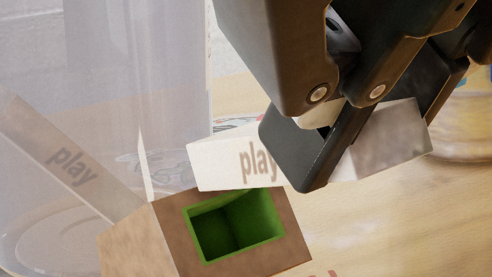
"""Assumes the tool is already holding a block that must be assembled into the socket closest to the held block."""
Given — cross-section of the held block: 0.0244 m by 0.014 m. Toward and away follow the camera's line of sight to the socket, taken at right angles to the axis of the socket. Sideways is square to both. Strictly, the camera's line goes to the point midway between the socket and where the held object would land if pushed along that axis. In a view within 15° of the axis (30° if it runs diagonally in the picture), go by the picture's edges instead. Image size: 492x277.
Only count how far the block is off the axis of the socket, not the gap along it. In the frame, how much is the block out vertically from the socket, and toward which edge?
17.4 mm, toward the top edge
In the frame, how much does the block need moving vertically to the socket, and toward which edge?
17.4 mm, toward the bottom edge
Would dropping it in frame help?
Yes
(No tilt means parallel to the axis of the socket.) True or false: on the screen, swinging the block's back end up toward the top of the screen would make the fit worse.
False
